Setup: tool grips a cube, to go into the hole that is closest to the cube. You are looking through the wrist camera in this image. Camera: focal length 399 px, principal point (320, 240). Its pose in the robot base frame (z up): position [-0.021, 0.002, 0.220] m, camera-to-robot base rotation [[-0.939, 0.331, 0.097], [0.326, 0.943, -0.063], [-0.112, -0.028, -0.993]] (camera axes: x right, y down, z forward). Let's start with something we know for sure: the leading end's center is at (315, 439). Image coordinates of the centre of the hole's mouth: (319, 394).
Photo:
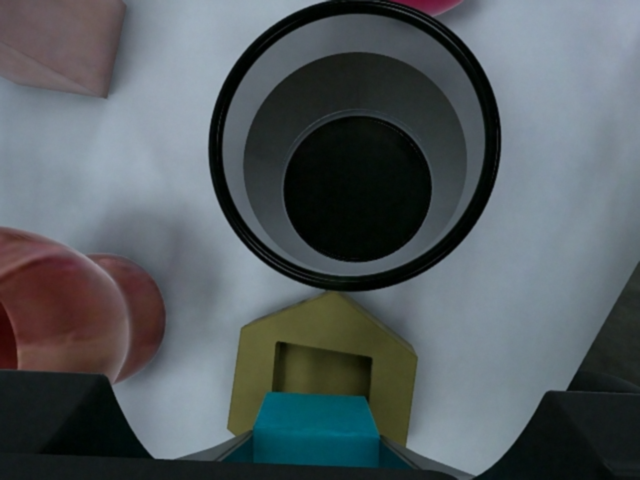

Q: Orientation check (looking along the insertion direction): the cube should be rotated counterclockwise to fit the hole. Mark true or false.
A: False
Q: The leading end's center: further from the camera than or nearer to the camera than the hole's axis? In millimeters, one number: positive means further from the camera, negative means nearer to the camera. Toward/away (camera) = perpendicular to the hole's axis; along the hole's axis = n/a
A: 11.8
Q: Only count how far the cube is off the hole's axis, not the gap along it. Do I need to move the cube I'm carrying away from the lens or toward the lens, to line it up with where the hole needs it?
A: I need to move it toward the lens.
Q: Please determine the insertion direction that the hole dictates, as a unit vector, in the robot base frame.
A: [0.00, 0.00, -1.00]
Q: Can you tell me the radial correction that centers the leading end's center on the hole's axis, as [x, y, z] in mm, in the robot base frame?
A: [-3.8, -11.7, 0.0]
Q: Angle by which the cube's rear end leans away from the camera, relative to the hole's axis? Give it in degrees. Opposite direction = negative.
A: -4
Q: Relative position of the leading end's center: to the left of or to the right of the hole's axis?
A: Right
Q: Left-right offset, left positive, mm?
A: -3.7 mm
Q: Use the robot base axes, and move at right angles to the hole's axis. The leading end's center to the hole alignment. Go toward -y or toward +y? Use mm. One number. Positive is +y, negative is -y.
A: -11.7
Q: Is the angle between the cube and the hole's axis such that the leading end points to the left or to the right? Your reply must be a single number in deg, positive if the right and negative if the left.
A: -8
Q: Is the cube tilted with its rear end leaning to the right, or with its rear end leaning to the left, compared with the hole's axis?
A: Right
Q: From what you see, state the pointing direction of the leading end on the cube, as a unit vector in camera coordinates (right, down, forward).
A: [-0.04, 0.05, 1.00]
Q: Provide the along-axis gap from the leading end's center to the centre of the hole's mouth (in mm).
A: 20.1
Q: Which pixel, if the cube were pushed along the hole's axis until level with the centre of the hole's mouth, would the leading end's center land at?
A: (320, 419)
